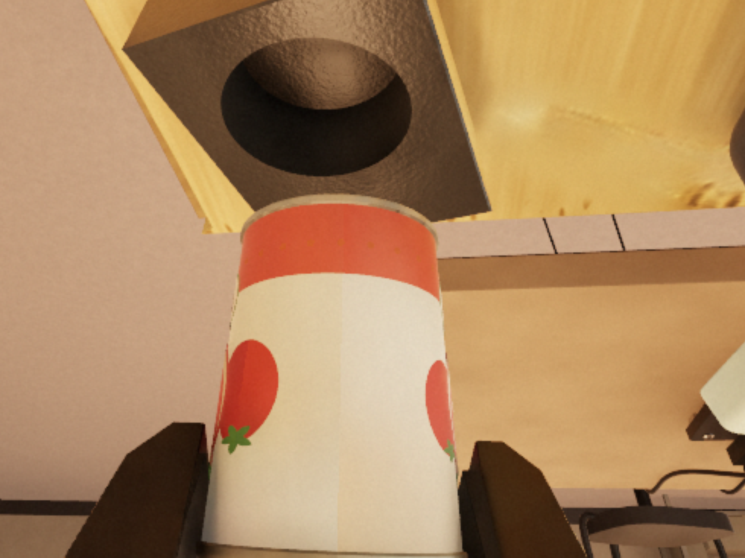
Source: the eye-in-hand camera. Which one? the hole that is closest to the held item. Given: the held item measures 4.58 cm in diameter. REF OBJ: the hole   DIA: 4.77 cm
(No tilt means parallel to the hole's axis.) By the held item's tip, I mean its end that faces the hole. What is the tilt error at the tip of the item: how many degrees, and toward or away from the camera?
9° toward the camera

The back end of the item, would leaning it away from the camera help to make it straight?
No

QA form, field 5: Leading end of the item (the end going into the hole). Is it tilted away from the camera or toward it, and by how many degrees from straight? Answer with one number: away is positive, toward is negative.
-9°

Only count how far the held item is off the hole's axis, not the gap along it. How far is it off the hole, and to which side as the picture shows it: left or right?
7.1 mm to the right

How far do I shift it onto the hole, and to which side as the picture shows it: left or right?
7.1 mm to the left

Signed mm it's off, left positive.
-7.1 mm

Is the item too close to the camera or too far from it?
Too far

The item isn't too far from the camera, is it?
Yes, it is.
